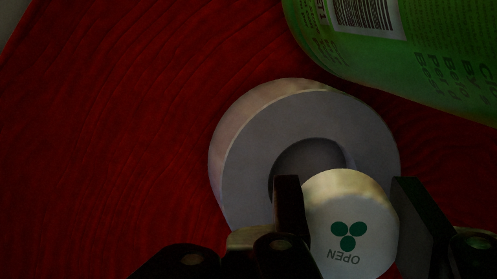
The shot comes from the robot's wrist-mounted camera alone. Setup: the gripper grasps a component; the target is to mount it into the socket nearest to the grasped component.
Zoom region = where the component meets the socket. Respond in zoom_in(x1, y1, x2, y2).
zoom_in(230, 69, 440, 279)
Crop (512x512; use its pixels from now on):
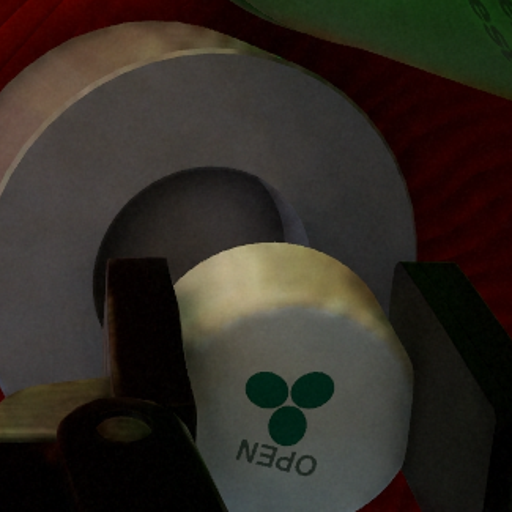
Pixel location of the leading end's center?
(264, 354)
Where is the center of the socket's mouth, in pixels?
(203, 277)
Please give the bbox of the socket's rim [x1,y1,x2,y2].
[93, 166, 310, 384]
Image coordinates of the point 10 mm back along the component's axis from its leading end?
(277, 390)
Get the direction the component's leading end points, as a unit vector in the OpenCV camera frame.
[-0.01, -0.30, 0.95]
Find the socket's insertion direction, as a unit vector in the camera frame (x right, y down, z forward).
[-0.20, -0.22, 0.95]
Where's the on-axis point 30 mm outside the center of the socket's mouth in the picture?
(280, 352)
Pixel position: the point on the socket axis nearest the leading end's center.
(259, 331)
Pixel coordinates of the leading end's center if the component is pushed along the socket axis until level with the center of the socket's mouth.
(208, 297)
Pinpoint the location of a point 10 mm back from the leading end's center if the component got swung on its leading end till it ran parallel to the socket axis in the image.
(294, 383)
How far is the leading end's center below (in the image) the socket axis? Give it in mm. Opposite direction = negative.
3
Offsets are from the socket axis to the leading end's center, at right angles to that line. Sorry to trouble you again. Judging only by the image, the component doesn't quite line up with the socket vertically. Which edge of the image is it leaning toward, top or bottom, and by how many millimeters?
Bottom, 3 mm
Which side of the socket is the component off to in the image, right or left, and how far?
Right, 1 mm
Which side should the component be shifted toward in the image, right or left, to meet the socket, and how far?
Left, 1 mm
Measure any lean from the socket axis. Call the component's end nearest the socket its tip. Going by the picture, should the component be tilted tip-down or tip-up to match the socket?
tip-down
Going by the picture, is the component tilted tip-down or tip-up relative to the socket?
tip-up
